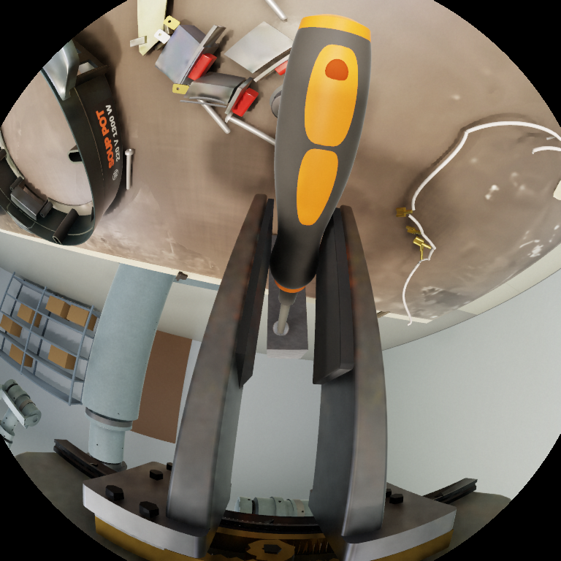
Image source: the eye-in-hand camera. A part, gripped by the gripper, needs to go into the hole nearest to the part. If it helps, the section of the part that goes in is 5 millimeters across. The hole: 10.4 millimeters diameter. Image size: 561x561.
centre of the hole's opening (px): (280, 328)
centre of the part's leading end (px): (279, 332)
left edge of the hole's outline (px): (273, 326)
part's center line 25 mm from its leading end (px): (283, 317)
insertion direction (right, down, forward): [-0.05, 0.48, 0.88]
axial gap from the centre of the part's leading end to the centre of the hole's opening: 0.2 mm
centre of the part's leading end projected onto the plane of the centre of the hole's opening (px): (279, 332)
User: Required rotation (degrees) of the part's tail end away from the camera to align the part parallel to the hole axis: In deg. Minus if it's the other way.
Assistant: -7
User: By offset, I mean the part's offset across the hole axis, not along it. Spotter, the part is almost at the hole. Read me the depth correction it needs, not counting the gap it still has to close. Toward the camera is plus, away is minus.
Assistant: -3.5 mm
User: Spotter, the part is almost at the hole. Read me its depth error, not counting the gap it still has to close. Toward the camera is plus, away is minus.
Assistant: +3.5 mm
